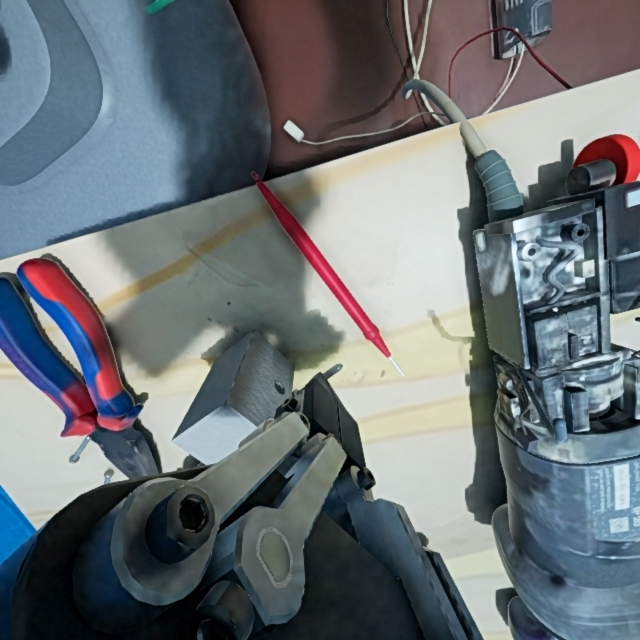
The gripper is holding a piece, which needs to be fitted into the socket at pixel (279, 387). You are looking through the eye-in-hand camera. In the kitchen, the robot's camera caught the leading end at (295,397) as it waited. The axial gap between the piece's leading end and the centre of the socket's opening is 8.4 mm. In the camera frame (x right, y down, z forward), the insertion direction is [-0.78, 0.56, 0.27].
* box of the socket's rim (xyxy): [274, 381, 284, 394]
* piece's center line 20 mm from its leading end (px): (323,377)
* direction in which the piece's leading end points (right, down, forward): [-0.74, 0.59, 0.33]
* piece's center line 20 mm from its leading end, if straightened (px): (325,378)
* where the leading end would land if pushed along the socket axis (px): (283,405)
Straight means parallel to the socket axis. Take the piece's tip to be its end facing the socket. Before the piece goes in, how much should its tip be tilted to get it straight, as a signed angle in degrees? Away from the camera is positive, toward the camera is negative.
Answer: -4°
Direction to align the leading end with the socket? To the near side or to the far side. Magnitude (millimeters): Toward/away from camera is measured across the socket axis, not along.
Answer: far side, 7 mm
